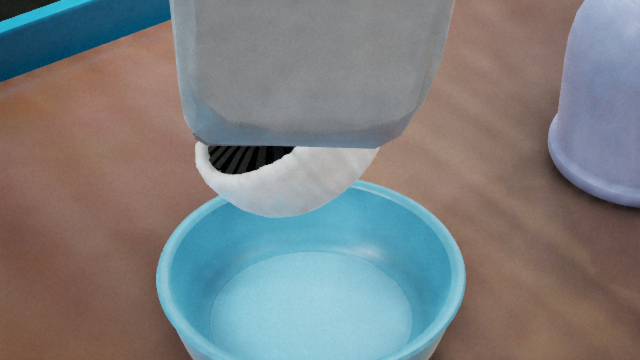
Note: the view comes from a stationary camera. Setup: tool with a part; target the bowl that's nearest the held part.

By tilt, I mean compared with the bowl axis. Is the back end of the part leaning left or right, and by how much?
Left, 34°

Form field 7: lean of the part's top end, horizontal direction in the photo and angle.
Left, 34°

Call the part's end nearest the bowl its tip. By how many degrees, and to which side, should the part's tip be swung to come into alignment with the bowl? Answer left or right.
34 degrees, left

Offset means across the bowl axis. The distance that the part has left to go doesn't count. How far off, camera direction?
4 mm too far from the camera.

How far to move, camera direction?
4 mm toward the camera.

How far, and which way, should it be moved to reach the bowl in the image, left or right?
3 mm left

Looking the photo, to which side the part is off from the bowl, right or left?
Right

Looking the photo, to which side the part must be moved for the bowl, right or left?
Left
